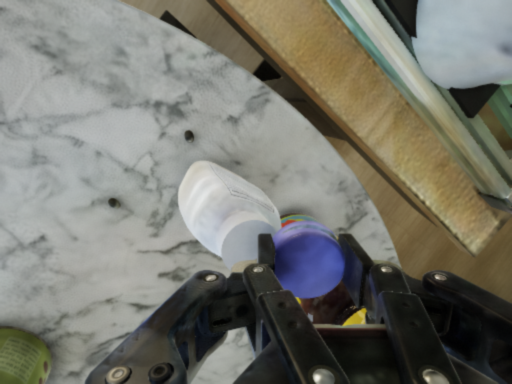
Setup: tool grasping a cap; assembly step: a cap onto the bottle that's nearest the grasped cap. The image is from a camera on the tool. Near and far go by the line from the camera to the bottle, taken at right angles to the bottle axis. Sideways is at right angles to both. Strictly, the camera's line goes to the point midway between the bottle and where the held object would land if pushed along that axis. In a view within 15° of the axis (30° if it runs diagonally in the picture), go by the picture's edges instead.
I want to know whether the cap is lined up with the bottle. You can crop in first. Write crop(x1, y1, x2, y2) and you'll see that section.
crop(140, 134, 390, 384)
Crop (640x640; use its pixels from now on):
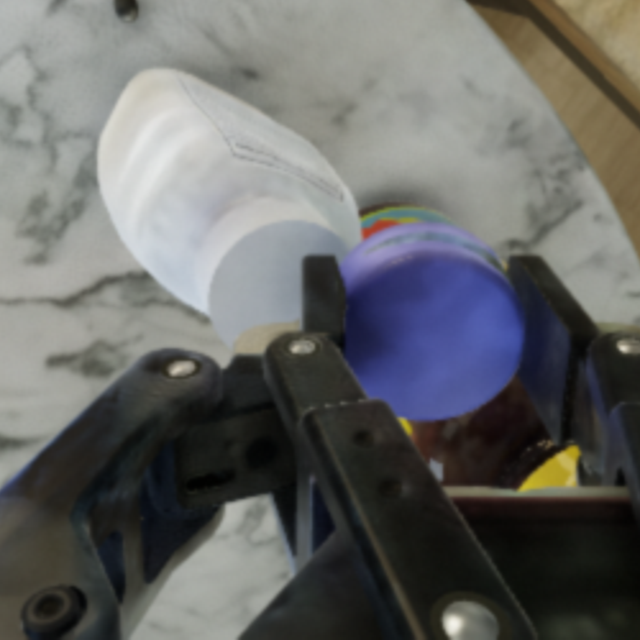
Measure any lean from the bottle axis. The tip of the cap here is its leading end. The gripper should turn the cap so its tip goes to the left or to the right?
So the tip goes to the left.
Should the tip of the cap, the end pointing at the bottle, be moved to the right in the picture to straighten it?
No
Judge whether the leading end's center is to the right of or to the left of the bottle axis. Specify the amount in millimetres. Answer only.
22.0 mm right
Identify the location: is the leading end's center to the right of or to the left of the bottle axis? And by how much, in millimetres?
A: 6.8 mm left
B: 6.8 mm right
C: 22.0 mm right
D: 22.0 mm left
C
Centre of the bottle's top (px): (285, 294)
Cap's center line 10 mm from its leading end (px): (426, 331)
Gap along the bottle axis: 14.3 mm
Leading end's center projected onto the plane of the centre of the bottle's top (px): (393, 275)
